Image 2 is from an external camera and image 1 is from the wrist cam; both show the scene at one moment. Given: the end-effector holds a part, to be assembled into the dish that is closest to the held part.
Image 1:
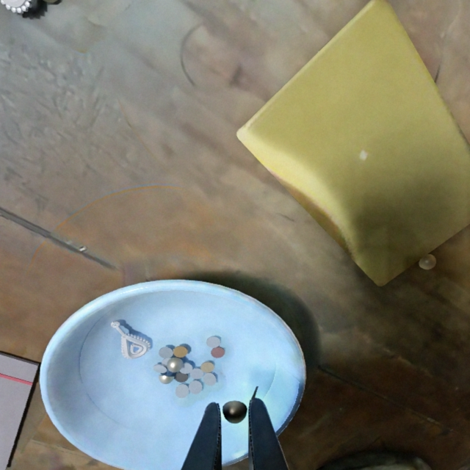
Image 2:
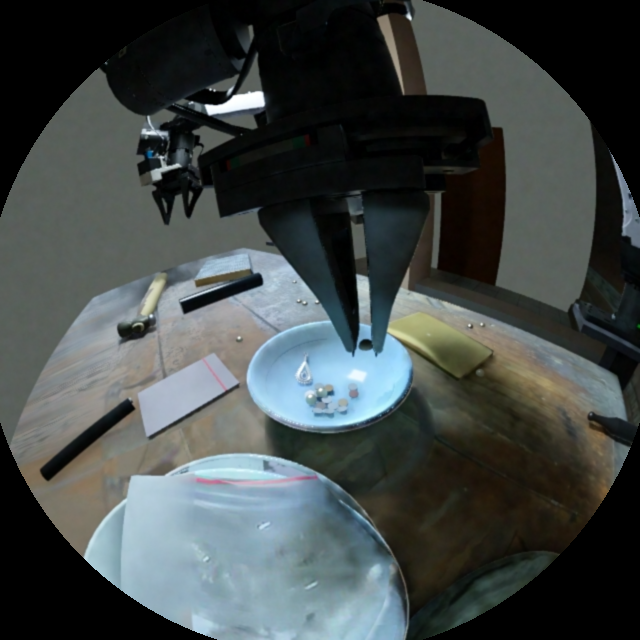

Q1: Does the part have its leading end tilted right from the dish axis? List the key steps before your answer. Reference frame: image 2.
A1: Leading end at [366, 346]
10 mm back along its center line: [364, 329]
If it were straight, that would be at [366, 329]
The difference has a component of 2.0 px left
At about 2.0 px/mm, that's 2.0 / 2.0 = 1.0 mm
Its tail end leans asin(1.0 / 10) = 6° that way, so its leading end points right
Answer: yes

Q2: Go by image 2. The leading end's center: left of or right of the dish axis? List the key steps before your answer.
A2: Leading end at [366, 346], dish at [329, 360]
Gap along the axis ≈ 9.4 mm
Pushed straight in, it lands at [365, 360]
Its miss has a component of 35.4 px right
Scale that way ≈ 1.84 px/mm
Offset = 35.4 / 1.84 = 19.2 mm
Answer: right

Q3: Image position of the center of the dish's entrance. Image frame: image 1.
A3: [178, 395]

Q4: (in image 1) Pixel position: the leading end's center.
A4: [234, 409]

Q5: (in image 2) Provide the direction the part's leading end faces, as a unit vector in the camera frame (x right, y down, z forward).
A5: [0.16, 0.87, 0.47]

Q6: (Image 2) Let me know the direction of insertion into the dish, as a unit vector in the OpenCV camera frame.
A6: [0.06, 0.88, 0.47]

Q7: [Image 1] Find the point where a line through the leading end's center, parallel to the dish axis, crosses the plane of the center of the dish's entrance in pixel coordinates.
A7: [232, 383]
